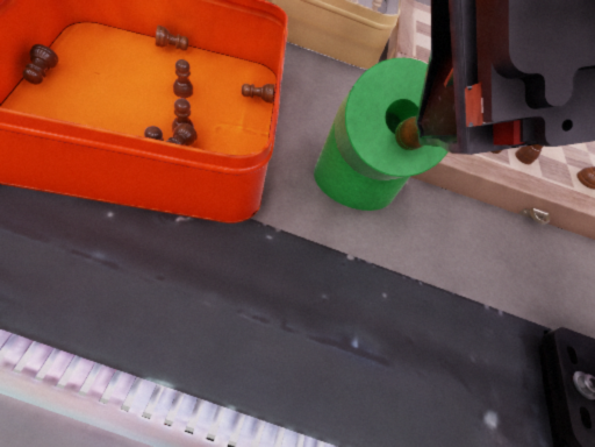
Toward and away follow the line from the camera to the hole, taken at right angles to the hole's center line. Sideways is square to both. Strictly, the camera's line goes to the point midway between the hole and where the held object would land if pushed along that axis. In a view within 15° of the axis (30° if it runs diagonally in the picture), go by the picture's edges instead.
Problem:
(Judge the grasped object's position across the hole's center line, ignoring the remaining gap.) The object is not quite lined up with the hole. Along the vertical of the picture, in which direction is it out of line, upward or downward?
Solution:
Downward
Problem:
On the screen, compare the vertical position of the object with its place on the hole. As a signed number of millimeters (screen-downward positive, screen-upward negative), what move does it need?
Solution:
-10.9 mm
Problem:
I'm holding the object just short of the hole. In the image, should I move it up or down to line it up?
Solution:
up
